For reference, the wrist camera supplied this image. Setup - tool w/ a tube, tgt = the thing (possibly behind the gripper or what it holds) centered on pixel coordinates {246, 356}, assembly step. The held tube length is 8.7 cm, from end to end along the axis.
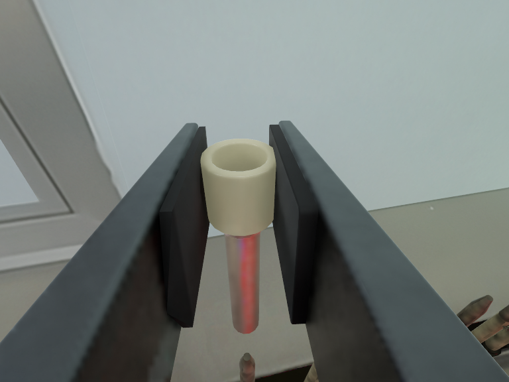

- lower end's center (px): (245, 320)
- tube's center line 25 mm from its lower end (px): (244, 288)
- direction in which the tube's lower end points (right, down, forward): [0.00, 0.80, 0.60]
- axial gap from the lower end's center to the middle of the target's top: 33.8 mm
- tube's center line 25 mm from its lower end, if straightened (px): (245, 294)
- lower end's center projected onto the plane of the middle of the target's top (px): (246, 347)
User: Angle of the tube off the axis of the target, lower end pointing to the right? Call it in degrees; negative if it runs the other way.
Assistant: 0
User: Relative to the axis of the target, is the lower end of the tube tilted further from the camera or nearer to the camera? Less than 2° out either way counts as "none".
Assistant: nearer
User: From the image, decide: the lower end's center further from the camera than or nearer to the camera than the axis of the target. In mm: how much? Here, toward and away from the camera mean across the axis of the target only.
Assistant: 4.6 mm further
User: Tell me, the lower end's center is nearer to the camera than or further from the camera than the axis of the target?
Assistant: further
